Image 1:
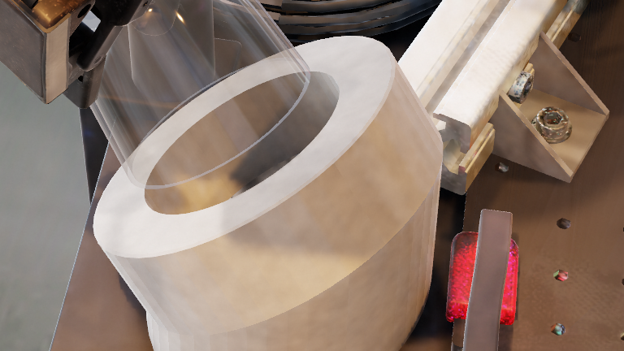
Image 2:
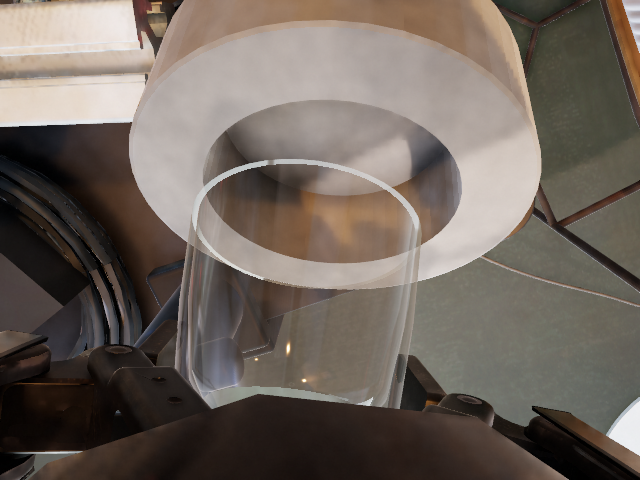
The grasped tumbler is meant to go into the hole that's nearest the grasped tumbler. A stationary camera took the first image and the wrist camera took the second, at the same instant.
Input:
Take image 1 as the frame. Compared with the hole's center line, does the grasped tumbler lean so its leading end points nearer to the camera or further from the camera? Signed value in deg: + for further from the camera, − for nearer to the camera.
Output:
-1
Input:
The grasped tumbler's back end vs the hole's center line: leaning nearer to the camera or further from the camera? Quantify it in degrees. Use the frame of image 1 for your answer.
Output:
1° further
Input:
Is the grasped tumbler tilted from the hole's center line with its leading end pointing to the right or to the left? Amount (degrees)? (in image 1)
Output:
0°
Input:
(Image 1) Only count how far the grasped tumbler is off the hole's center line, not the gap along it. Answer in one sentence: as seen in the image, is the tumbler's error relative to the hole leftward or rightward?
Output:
Its error is leftward.
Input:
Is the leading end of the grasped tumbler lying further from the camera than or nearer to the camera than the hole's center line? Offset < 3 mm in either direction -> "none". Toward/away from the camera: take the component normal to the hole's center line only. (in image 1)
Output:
further
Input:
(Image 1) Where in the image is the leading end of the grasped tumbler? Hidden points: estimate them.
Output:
[218, 121]
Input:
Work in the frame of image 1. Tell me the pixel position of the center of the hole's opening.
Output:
[240, 141]
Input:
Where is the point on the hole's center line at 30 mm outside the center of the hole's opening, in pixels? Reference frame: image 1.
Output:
[197, 74]
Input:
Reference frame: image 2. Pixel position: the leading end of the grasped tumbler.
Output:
[306, 235]
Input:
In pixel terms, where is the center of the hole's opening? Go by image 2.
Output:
[330, 198]
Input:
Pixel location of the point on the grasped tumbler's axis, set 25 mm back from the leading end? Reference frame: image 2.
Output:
[298, 302]
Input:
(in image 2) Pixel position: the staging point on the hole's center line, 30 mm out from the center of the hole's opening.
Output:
[324, 281]
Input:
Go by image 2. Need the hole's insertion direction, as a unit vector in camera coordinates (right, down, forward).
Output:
[0.07, -0.83, 0.55]
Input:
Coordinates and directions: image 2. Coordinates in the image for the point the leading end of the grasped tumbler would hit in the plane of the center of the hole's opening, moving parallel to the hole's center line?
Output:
[306, 226]
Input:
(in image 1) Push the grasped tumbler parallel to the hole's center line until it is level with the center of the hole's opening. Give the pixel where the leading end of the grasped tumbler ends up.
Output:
[223, 129]
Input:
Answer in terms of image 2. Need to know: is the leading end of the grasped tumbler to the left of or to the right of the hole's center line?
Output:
left
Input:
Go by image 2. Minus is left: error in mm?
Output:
-7 mm
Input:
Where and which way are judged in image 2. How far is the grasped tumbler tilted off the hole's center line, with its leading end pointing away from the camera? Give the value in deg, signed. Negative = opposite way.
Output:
0
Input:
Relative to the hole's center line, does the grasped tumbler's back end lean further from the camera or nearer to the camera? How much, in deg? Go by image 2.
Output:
0°
